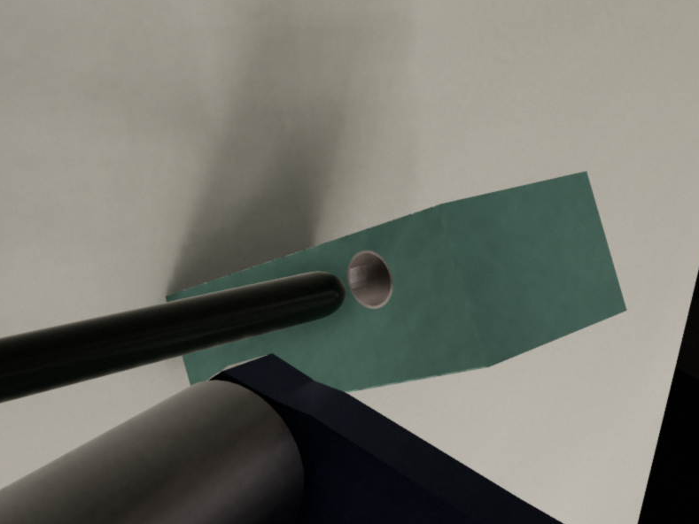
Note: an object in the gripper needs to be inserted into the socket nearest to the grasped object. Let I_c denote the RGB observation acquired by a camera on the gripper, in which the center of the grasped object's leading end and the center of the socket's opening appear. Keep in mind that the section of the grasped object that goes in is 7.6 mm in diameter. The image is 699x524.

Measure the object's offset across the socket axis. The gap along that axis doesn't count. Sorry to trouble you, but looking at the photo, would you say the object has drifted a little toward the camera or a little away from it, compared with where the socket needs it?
away
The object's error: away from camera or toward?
Away from the camera.
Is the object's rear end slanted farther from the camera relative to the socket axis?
no
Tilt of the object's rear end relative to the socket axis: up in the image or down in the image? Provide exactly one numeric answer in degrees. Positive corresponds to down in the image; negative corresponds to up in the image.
-2
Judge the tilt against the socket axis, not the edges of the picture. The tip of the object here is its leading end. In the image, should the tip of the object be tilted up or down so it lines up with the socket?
up
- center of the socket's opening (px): (369, 279)
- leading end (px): (338, 289)
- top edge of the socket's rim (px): (362, 253)
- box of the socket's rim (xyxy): [349, 253, 390, 305]
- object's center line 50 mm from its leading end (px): (106, 344)
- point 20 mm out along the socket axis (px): (283, 303)
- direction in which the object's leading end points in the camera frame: [0.65, -0.15, 0.74]
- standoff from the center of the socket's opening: 5.4 mm
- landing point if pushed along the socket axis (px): (360, 283)
